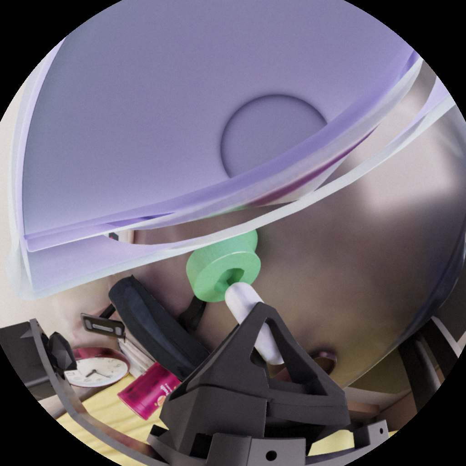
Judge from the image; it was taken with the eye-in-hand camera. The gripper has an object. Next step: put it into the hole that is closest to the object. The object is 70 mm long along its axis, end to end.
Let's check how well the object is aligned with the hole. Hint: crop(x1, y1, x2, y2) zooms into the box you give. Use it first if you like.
crop(160, 210, 320, 370)
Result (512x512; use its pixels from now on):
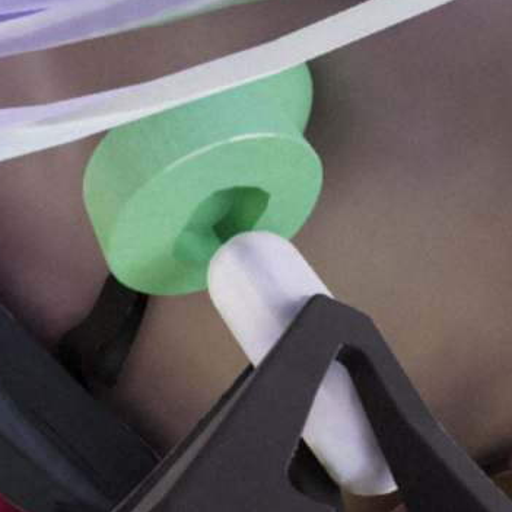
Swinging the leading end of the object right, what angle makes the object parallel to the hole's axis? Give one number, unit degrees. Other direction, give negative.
4
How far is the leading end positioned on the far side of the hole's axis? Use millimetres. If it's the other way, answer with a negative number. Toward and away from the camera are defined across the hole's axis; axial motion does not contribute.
-2
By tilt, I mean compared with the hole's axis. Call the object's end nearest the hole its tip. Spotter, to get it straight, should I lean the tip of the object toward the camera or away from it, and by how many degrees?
Away from the camera, 4°
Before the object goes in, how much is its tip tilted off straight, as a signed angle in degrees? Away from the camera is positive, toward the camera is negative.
-4°
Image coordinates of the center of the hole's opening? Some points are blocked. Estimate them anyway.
[221, 225]
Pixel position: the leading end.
[232, 244]
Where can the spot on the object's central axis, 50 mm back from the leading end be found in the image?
[351, 411]
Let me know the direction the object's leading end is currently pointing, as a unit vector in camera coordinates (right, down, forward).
[-0.50, -0.58, 0.64]
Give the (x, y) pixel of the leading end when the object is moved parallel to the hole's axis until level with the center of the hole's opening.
[219, 221]
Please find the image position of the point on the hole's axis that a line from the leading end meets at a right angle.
[235, 249]
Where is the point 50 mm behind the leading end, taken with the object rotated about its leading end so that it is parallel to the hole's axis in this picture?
[338, 417]
